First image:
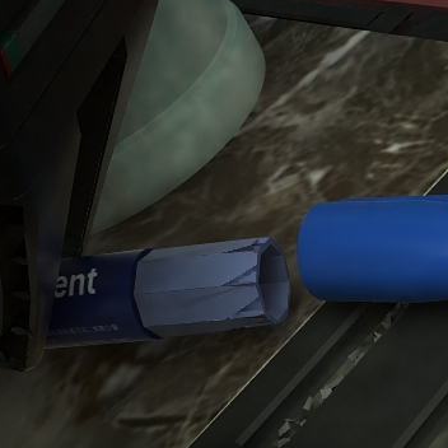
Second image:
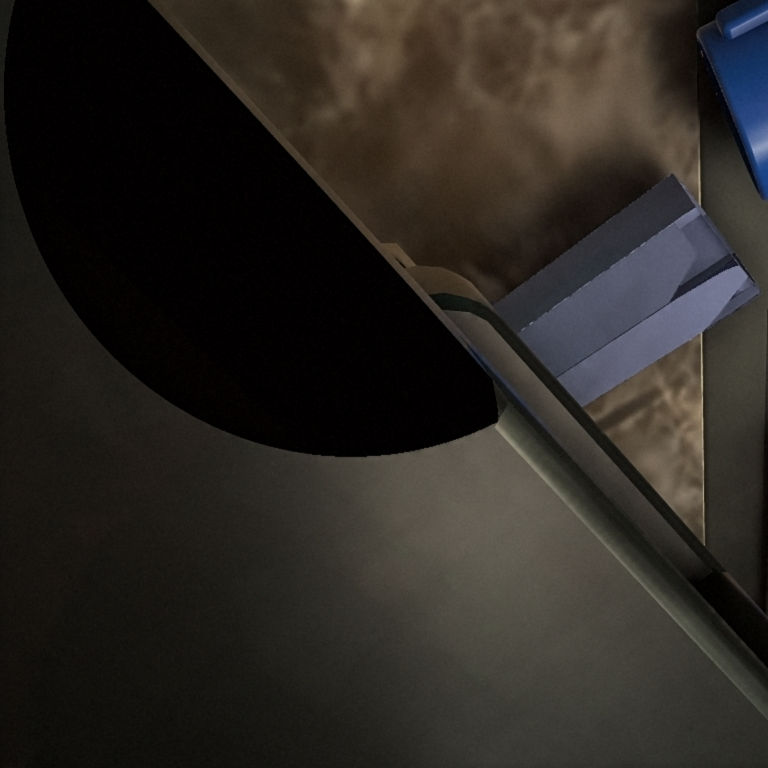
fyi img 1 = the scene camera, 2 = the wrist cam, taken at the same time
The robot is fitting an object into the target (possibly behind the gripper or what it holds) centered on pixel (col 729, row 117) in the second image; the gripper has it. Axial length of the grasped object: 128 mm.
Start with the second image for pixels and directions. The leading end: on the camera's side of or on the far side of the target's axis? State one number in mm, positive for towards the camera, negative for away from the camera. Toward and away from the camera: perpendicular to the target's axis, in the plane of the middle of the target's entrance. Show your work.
The second image: leading end at (718,232), target at (729,117)
The first image: leading end at (274,281), target at (323,251)
Let g be the gap along the axis, d the offset away from the second image's camera, and s the offset downward in the second image
s ≈ 11.7 mm
In the second image it looks 5.5 mm out along the axis: 1.0 g + 0.03 d = 5.5
In the first image it looks 6.1 mm across the axis (down is positive): 0.9 d + 0.44 s = 6.1
Solving: g = 5.5 mm, d = 1.1 mm
=> -1.1

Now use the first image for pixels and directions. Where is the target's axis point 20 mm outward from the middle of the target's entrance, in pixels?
(246,251)

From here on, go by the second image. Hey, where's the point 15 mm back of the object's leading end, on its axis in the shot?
(611,304)

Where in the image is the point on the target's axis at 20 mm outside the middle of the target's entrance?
(565,195)

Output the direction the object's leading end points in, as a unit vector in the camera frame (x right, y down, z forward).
[0.72, -0.53, -0.45]

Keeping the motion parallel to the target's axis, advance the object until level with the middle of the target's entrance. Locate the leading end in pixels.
(766,212)

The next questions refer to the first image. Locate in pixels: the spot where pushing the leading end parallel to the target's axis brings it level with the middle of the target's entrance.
(297,281)
